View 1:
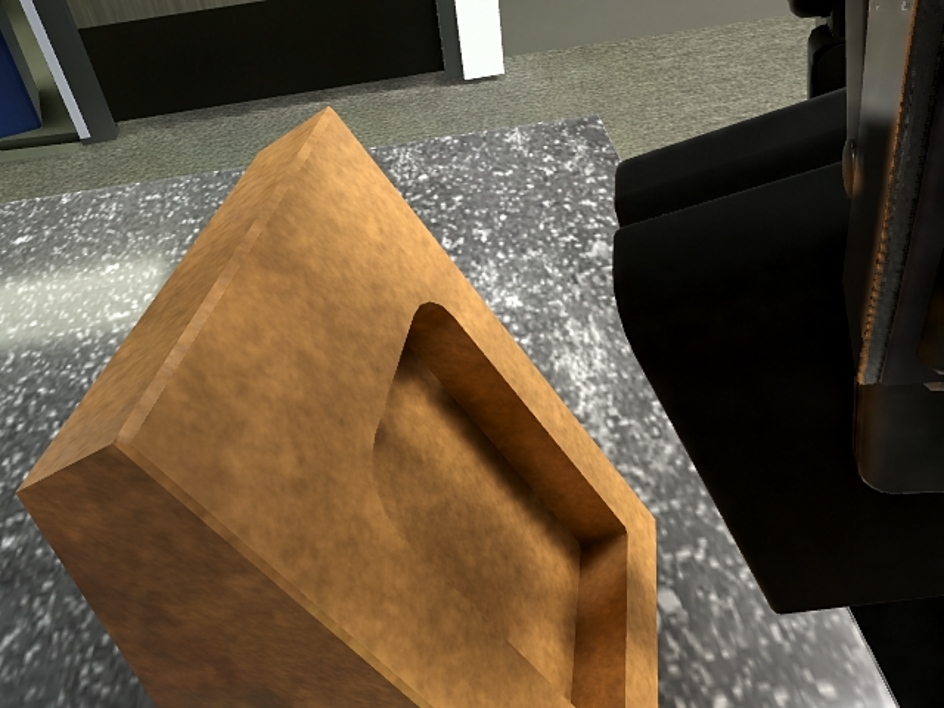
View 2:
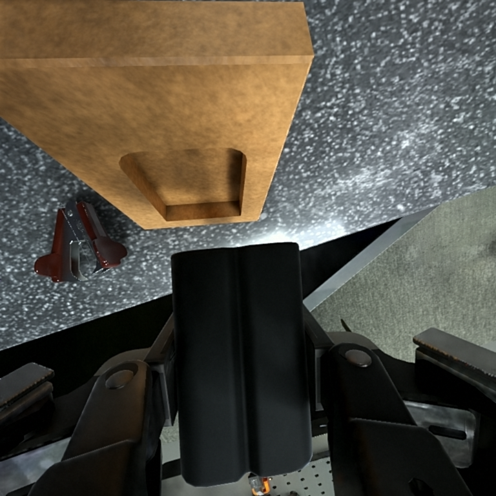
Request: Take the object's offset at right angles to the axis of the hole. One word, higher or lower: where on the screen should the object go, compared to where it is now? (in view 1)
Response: lower
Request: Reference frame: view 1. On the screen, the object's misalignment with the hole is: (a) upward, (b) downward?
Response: (a) upward
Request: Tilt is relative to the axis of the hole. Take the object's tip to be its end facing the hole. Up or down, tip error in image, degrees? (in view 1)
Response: Up 5°
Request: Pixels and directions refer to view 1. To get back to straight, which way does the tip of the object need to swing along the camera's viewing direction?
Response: Away from the camera
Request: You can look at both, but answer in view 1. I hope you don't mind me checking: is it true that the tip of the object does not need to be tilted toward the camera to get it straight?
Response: Yes
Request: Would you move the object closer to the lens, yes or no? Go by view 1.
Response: Yes
